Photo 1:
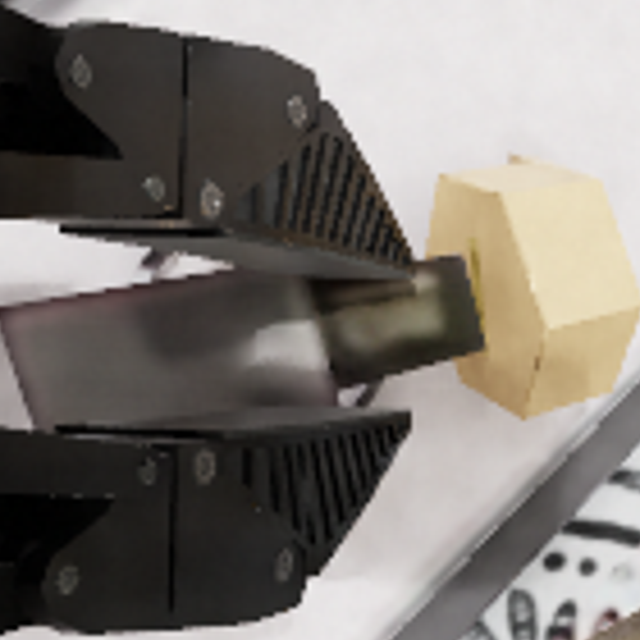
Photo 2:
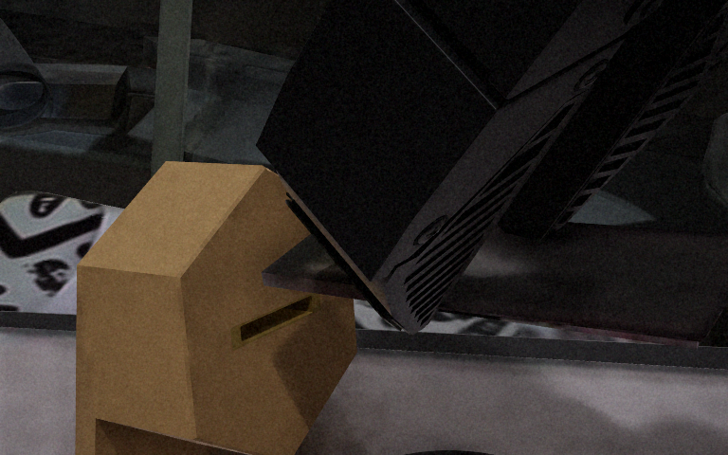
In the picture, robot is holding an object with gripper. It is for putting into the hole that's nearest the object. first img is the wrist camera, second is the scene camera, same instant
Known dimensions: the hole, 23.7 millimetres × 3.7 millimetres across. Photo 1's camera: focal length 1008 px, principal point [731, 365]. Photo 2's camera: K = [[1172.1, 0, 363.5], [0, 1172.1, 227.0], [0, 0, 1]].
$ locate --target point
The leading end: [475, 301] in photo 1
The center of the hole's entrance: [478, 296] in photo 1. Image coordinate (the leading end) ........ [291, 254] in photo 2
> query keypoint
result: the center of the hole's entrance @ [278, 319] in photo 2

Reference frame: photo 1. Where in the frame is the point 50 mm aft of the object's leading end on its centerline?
[242, 354]

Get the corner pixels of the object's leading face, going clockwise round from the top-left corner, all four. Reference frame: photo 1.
[463, 252], [468, 252], [487, 349], [481, 348]

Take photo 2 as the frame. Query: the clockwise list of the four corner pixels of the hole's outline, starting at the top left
[240, 326], [311, 295], [312, 312], [241, 344]

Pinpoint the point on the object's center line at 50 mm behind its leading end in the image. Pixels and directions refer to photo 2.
[523, 273]

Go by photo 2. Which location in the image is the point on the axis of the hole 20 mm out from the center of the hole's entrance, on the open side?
[358, 330]

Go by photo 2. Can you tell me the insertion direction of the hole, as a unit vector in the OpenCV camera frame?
[-0.83, -0.06, 0.56]

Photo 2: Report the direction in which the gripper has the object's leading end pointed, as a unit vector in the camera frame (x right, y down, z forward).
[-0.83, -0.05, 0.56]

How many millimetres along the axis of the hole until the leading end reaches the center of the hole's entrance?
8.3 mm

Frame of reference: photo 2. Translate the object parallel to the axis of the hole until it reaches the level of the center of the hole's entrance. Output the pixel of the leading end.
[258, 250]

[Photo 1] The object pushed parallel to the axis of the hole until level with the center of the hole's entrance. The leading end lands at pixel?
[508, 293]

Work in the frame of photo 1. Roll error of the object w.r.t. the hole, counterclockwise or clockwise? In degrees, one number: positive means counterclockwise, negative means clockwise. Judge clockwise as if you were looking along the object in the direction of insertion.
10.9

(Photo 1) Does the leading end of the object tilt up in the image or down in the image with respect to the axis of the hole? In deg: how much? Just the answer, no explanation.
up, 0.3°

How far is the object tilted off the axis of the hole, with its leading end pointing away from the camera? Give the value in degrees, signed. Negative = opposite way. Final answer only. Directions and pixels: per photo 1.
0.5

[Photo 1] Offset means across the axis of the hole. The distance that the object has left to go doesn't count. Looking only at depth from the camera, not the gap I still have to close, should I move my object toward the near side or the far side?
Toward the far side.

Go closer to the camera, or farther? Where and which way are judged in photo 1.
Farther.

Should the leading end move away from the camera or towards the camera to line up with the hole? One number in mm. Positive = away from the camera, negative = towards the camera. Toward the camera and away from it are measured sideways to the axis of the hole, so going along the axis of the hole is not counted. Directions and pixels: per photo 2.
9.1
